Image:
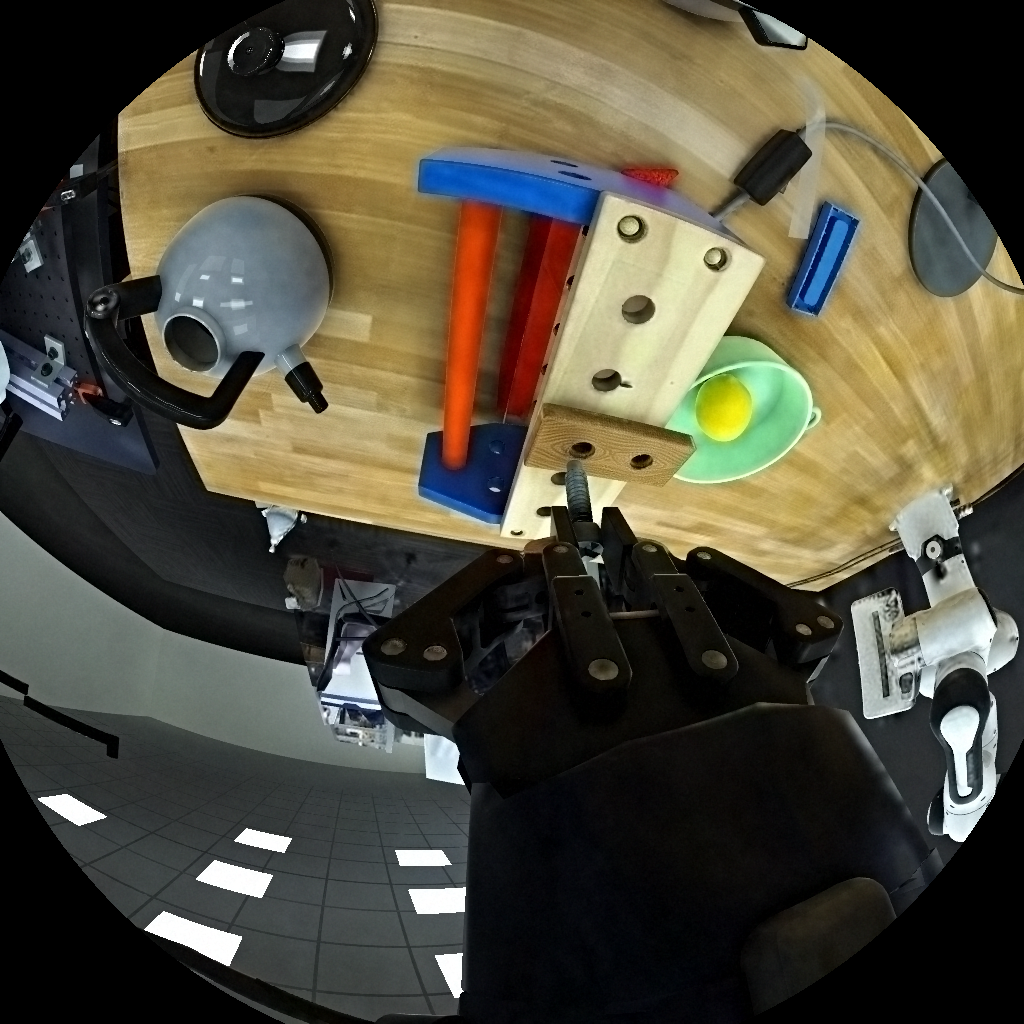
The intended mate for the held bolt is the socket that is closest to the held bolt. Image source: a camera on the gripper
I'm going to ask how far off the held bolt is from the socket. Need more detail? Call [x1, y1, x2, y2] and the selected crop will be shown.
[510, 440, 620, 550]
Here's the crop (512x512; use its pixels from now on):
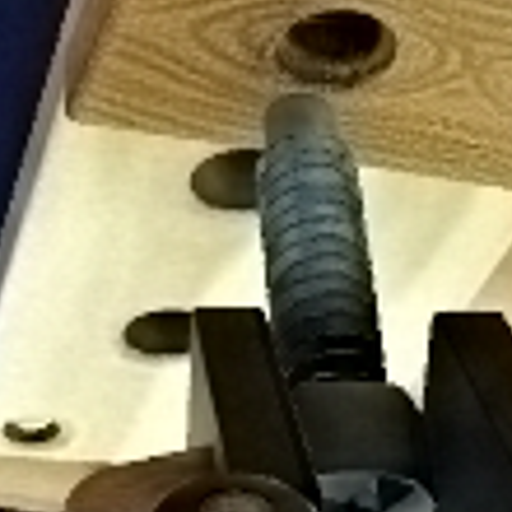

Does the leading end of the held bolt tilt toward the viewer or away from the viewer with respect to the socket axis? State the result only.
away

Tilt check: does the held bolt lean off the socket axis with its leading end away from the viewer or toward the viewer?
away

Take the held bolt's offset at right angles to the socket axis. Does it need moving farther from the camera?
No.

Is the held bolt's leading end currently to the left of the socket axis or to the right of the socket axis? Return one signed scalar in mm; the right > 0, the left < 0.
-5.0

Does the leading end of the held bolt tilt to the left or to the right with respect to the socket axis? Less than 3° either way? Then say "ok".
ok

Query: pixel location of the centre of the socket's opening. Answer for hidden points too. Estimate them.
[335, 51]

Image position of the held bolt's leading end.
[298, 116]

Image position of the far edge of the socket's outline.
[339, 88]

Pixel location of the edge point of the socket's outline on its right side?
[394, 44]

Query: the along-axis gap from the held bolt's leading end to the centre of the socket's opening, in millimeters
6.9 mm

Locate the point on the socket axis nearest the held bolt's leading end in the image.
[342, 99]

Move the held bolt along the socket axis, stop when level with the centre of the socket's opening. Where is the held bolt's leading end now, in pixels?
[293, 68]
